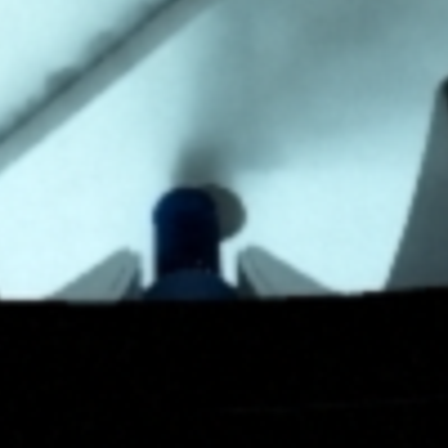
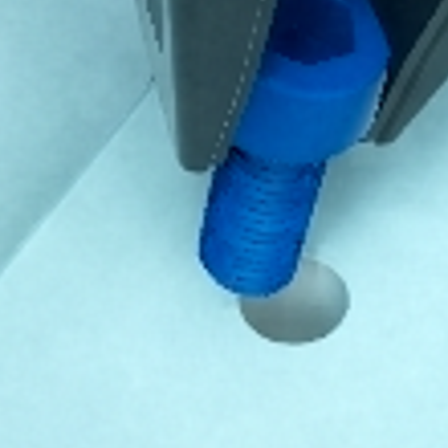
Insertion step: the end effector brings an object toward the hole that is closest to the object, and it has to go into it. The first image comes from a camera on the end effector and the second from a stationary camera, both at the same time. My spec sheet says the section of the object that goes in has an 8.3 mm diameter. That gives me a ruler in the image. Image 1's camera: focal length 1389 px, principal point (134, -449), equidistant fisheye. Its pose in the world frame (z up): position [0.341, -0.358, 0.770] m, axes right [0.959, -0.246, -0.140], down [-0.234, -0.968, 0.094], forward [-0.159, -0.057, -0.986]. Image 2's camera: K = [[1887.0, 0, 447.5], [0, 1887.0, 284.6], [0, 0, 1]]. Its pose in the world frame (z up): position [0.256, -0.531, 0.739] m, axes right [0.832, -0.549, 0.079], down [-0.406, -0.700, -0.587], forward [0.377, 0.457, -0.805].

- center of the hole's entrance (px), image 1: (211, 214)
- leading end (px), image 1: (185, 210)
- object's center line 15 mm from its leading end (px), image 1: (187, 281)
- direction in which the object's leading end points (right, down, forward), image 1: [0.01, -0.16, 0.99]
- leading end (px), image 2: (247, 256)
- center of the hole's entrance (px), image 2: (293, 297)
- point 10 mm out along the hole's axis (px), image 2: (295, 223)
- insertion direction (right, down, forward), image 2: [-0.08, 0.59, 0.81]
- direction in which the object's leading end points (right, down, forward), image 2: [-0.22, 0.56, 0.80]
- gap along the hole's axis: 0.0035 m
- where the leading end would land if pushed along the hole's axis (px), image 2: (247, 281)
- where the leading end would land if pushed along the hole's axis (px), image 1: (188, 196)
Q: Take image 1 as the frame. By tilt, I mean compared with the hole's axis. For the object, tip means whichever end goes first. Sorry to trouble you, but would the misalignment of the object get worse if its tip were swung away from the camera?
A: No
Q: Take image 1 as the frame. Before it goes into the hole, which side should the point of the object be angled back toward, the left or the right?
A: It should be angled back toward the right.
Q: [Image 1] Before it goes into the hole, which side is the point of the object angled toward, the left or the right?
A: It's angled toward the left.
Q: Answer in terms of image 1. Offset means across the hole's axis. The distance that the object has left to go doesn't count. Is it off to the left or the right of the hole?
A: left
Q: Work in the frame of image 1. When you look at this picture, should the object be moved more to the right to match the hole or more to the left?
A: right
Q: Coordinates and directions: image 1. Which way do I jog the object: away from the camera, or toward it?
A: away
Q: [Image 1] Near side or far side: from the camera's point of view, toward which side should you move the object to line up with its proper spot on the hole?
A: Far side
